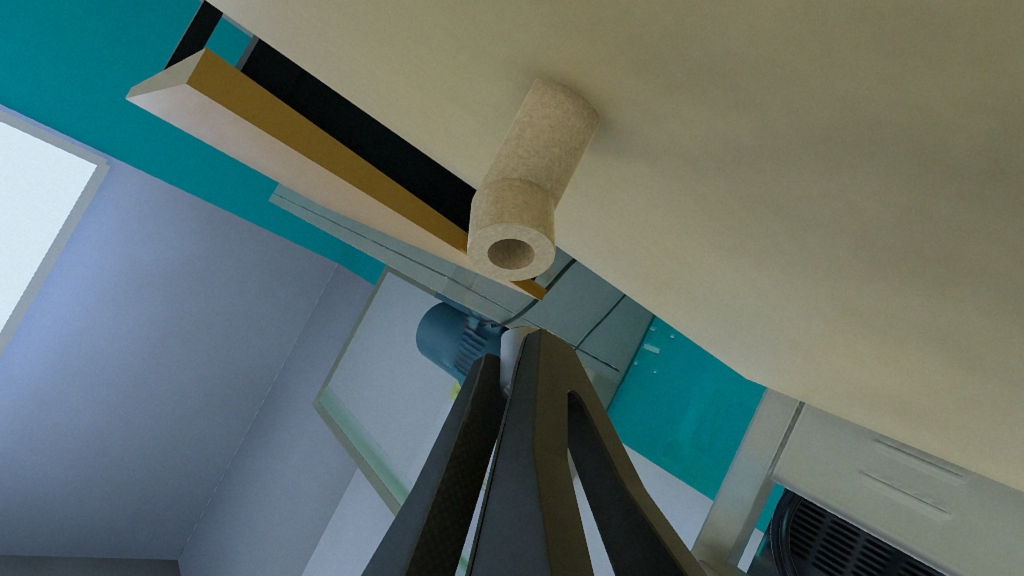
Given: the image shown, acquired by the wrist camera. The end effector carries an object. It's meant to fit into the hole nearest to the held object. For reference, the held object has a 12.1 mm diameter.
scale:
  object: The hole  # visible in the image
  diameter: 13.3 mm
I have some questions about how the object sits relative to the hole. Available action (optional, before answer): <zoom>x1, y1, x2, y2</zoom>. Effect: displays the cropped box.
<zoom>440, 180, 610, 350</zoom>
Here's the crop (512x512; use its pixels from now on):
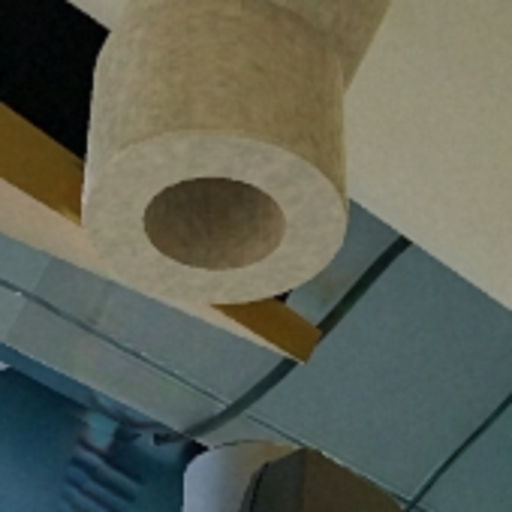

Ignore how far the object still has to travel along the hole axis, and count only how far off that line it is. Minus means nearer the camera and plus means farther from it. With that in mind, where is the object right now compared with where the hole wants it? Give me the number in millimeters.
-1.3 mm

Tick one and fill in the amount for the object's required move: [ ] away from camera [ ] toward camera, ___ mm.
Away from camera, 1.3 mm

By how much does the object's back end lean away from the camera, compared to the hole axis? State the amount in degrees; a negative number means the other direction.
0
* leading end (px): (258, 472)
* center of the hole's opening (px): (214, 225)
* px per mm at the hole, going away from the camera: 7.0
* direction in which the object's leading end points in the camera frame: [0.01, -0.81, 0.58]
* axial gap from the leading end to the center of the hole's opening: 26.9 mm
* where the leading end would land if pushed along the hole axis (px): (259, 216)
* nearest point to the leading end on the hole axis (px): (207, 479)
